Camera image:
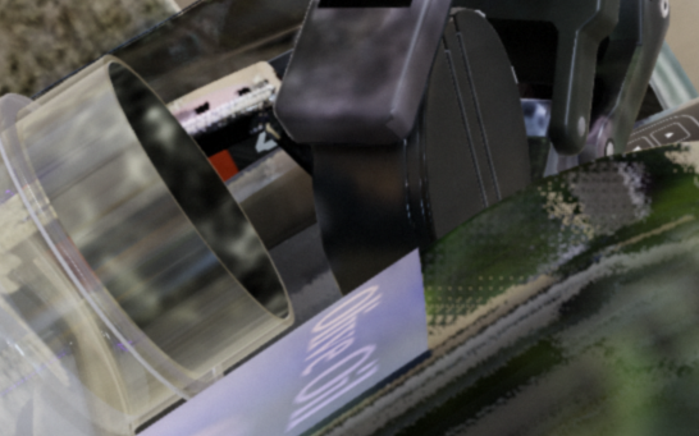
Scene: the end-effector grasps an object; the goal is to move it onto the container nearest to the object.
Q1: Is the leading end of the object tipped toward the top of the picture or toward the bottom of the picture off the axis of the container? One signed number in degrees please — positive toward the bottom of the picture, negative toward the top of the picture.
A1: -27
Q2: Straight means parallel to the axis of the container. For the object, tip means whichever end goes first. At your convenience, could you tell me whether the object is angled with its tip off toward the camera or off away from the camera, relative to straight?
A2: Away
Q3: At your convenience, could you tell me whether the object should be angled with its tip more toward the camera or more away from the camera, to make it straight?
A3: Toward
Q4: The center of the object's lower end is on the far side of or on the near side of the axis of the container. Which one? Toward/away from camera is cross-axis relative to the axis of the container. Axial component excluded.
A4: Far side
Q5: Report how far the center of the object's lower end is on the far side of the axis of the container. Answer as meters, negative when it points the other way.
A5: 0.031
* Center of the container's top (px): (201, 189)
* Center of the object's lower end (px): (377, 174)
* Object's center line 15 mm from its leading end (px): (457, 169)
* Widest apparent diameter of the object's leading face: 317 px
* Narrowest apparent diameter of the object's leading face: 122 px
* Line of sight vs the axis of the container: 81°
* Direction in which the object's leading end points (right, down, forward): [-0.95, 0.07, 0.29]
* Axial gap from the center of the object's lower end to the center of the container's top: 0.022 m
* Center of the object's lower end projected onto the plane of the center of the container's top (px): (273, 244)
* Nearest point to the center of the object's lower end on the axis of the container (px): (319, 111)
